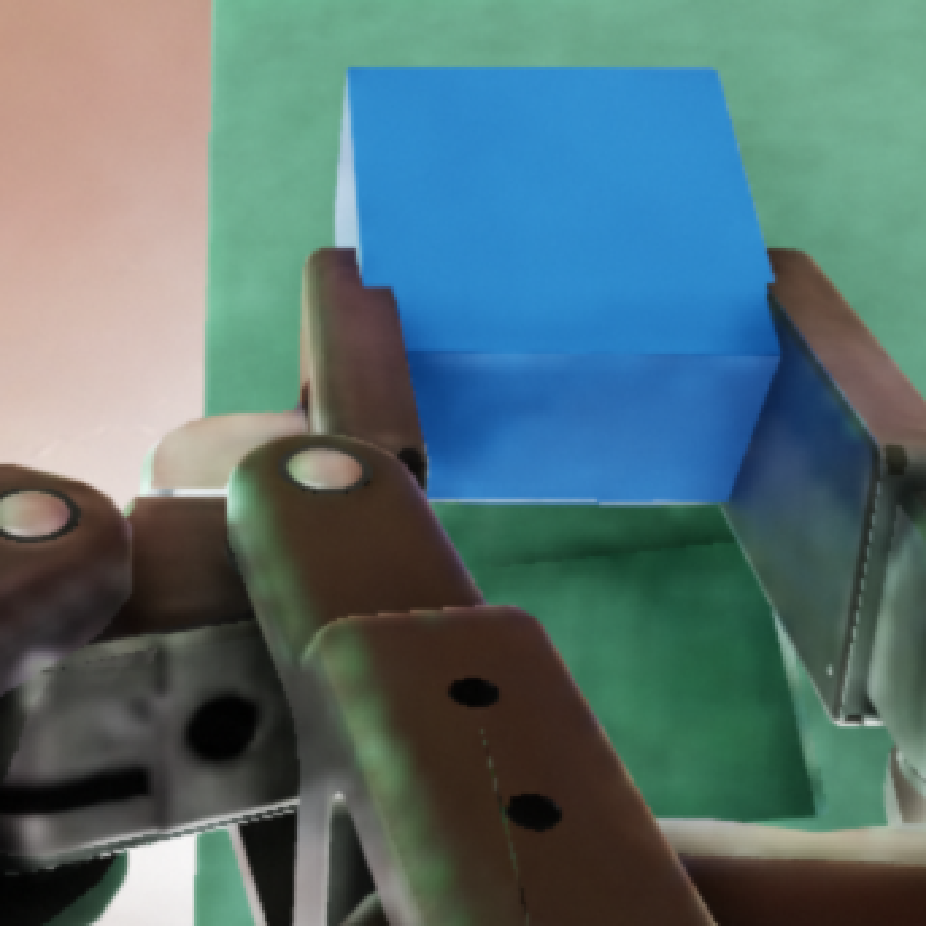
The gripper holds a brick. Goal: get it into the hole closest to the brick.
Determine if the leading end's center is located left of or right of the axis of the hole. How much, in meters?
Left, 0.0009 m
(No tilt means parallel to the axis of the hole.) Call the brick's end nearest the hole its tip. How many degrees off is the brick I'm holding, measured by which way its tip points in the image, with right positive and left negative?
-14°
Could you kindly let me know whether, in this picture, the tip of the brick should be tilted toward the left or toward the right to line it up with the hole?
The tip should be tilted toward the right.
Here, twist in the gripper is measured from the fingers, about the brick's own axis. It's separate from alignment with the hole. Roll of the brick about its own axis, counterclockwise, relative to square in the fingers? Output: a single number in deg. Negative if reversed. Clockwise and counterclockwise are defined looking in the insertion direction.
0
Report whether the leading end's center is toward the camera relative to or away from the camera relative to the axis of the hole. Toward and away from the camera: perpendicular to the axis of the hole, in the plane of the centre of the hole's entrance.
Away
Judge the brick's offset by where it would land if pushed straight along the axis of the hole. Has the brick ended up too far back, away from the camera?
Yes
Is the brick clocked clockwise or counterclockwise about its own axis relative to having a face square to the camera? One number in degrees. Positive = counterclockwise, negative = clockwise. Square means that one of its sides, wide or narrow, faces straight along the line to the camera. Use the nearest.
15
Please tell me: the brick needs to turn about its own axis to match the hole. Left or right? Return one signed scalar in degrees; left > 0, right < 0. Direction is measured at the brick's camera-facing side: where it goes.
1
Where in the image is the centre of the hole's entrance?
(581, 643)
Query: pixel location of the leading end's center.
(518, 383)
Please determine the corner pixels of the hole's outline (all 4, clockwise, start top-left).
(374, 500), (751, 457), (829, 815), (392, 849)
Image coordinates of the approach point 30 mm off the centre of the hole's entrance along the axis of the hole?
(544, 453)
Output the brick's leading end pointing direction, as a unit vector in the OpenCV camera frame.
[0.02, 0.71, 0.71]
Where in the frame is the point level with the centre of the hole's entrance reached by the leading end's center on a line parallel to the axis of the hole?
(547, 525)
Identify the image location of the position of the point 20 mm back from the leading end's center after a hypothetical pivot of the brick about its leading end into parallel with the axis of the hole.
(489, 236)
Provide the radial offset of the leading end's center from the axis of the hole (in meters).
0.0133 m
